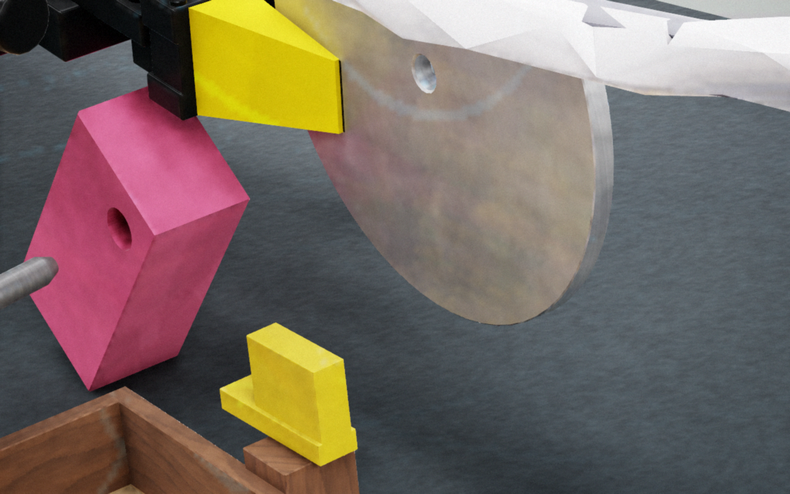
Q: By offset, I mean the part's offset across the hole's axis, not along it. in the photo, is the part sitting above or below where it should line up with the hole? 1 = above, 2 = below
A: 2
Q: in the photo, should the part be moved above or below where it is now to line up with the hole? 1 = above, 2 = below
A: 1
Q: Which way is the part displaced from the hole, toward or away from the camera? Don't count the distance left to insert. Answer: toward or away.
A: away
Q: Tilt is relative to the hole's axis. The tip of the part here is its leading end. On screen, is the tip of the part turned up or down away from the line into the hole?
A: up
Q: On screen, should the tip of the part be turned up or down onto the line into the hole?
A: down
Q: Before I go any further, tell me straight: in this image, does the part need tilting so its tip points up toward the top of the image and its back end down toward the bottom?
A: No
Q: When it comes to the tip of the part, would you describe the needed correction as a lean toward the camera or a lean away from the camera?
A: Toward
